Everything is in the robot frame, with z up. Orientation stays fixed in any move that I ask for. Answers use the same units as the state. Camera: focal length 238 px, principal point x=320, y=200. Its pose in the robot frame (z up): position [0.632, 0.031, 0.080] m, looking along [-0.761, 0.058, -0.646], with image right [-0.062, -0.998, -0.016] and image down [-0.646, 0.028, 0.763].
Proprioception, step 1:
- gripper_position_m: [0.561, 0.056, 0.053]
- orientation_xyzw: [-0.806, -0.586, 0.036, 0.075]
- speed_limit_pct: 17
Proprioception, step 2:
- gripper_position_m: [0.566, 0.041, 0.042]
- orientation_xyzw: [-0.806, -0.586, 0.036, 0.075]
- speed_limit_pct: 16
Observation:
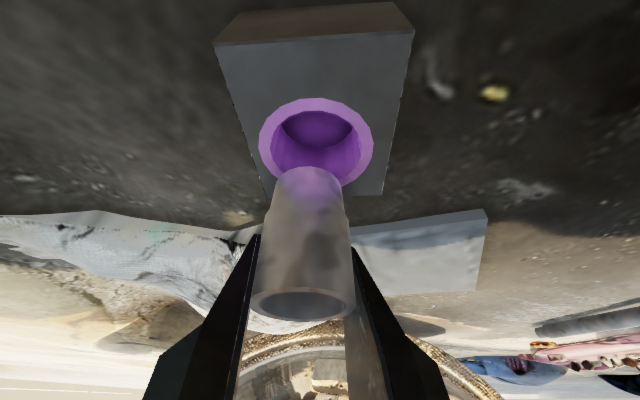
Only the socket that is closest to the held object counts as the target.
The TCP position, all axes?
[0.566, 0.041, 0.042]
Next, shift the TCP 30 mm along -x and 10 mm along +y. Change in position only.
[-0.030, 0.010, 0.000]
